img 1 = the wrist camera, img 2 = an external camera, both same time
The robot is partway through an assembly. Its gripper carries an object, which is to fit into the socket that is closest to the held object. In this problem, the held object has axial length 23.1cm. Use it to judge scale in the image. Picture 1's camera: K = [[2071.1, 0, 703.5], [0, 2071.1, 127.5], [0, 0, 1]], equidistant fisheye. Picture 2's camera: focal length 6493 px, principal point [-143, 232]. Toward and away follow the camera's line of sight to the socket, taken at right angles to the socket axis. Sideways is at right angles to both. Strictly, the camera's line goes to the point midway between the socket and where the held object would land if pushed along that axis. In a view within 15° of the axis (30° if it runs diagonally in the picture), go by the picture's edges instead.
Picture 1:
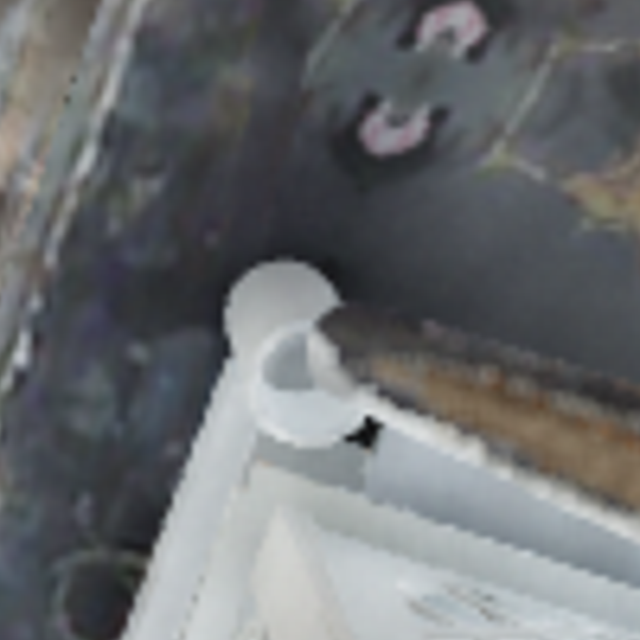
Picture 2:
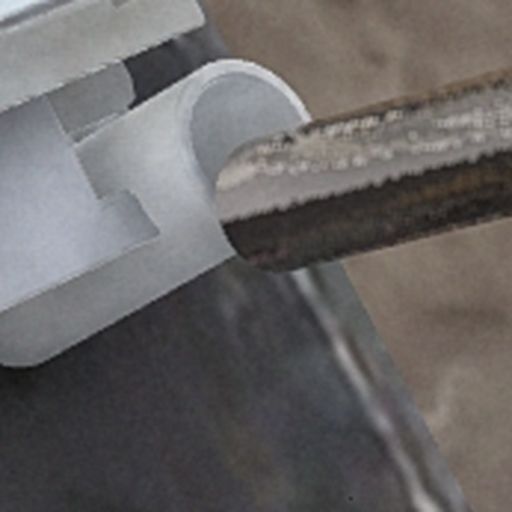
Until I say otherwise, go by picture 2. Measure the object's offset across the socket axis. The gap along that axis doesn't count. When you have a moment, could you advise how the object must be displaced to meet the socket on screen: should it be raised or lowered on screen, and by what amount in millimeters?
Raised, 7.4 mm

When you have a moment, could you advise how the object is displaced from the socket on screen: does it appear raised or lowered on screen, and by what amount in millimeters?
Lowered, 7.4 mm

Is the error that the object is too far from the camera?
No

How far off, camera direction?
4.5 mm too close to the camera.

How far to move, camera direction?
4.5 mm away from the camera.

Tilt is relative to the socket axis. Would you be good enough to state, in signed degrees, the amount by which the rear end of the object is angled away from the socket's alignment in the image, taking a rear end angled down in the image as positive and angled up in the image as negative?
+8°

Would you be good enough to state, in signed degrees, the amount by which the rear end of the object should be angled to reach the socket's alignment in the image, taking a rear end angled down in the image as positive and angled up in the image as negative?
-8°

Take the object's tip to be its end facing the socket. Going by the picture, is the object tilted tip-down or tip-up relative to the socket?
tip-up

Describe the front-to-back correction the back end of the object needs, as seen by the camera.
Leaning away from the camera

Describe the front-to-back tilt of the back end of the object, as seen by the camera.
Leaning toward the camera
